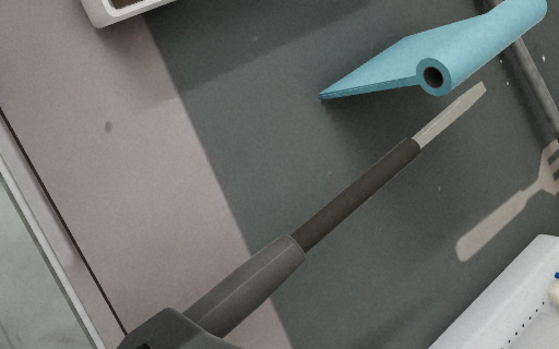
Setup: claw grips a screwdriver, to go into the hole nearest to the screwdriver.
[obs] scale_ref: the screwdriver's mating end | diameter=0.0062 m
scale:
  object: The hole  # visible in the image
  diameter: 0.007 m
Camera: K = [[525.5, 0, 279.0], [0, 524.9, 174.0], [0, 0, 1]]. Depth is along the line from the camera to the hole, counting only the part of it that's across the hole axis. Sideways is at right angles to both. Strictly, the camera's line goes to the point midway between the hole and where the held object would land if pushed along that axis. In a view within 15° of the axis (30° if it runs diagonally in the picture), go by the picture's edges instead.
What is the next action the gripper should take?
Tilt the screwdriver's rear end 15° to the near side, pivoting on its leading end. Move the screwdriver 11.4 mm toward the top of the picture and 13.8 mm to the far side. Then guide it straight in.
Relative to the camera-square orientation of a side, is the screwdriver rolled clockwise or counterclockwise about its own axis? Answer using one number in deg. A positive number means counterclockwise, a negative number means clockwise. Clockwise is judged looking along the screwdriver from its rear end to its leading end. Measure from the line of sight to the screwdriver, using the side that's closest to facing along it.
-26
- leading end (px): (483, 85)
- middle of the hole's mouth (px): (433, 77)
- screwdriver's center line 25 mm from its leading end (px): (422, 137)
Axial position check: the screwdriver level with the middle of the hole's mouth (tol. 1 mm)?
yes
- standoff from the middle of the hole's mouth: 0.8 mm
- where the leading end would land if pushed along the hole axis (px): (485, 84)
